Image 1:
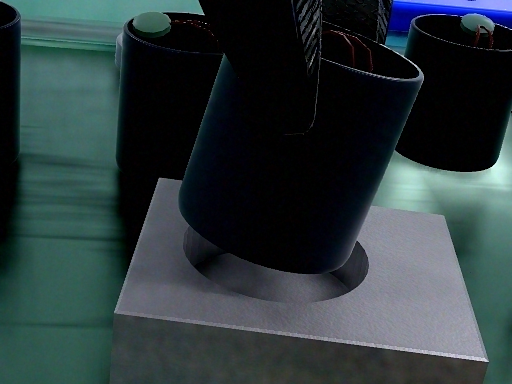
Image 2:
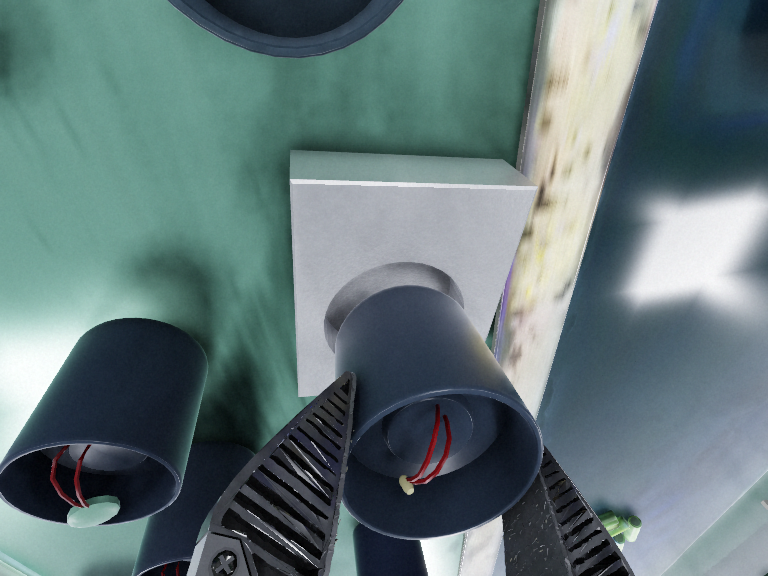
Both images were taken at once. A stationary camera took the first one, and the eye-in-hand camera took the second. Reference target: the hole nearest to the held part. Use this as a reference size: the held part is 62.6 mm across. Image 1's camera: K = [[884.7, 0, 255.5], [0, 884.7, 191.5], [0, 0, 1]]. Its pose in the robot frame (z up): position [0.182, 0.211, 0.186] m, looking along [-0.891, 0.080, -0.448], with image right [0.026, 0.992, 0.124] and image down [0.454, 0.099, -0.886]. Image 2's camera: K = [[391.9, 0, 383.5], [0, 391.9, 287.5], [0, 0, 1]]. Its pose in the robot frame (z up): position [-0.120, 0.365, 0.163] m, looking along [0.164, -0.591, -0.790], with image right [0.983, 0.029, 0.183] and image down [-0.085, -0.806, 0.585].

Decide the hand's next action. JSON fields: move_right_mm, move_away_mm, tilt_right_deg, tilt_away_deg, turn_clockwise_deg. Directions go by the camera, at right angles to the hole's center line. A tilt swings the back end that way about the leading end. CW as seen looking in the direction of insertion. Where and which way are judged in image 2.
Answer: {"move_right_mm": -0.5, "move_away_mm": -6.5, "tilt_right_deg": 1, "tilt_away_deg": 12, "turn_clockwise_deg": 0}
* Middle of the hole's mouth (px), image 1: (276, 249)
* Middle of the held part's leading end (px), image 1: (262, 227)
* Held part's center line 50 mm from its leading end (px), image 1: (311, 95)
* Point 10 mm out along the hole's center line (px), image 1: (280, 224)
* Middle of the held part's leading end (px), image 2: (404, 345)
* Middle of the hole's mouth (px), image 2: (395, 322)
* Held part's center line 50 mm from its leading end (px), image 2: (428, 426)
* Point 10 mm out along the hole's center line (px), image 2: (400, 337)
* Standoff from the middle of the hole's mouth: 9.5 mm
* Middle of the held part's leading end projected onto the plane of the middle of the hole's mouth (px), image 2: (399, 331)
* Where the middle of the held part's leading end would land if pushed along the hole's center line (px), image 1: (259, 251)
